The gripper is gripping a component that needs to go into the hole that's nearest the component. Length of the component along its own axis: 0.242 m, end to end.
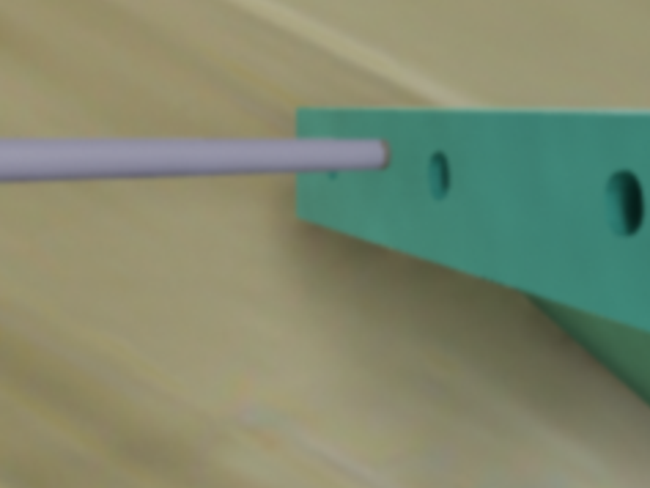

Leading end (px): (386, 154)
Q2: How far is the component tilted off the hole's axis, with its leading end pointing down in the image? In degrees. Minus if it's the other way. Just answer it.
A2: 0
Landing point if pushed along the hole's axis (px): (439, 153)
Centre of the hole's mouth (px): (438, 176)
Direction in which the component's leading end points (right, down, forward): [0.93, -0.02, 0.37]
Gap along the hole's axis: 7.7 mm
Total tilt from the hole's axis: 0°
